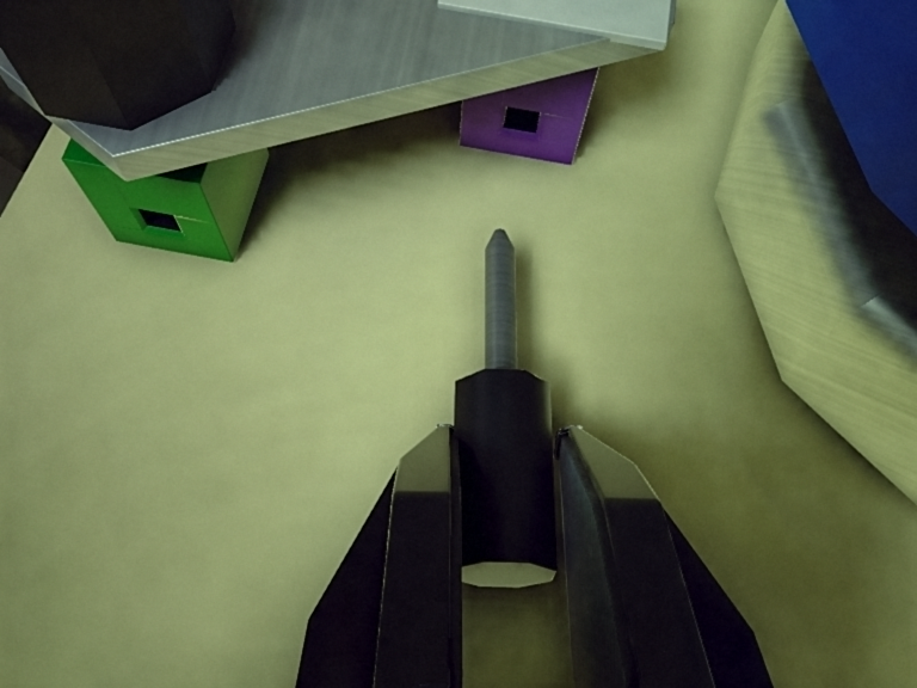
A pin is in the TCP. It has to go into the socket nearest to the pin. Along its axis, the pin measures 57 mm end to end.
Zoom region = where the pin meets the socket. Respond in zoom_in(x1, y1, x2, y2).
zoom_in(280, 50, 680, 450)
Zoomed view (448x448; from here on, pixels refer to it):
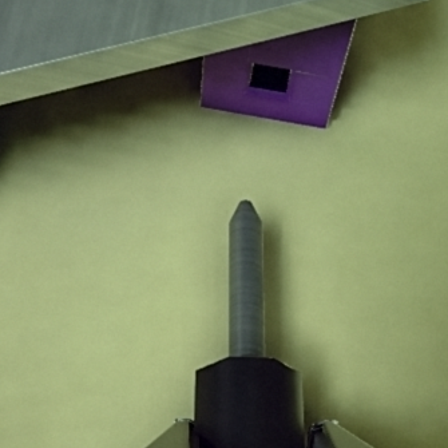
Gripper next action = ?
Tilt the pin's back end 10 degrees left and 6 degrees away from the camera, pivoting on its leading end. Shift the pin 2 mm away from the camera. Then slide it straight in.
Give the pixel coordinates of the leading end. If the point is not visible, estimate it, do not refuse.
(245, 202)
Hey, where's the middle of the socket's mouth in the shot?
(269, 80)
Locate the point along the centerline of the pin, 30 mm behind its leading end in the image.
(247, 384)
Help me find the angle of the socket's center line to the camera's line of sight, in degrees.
51 degrees
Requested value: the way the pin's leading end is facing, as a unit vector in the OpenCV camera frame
[0.02, -0.88, 0.48]
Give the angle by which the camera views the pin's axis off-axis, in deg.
53 degrees
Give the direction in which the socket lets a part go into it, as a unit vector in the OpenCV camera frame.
[0.19, -0.90, 0.39]
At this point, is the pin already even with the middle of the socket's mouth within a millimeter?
no
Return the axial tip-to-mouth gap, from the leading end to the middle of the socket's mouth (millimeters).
25 mm
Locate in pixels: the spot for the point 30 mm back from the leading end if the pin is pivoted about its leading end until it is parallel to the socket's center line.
(208, 388)
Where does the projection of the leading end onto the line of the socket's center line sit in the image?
(243, 210)
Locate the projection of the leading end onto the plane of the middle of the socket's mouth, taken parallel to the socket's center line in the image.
(271, 71)
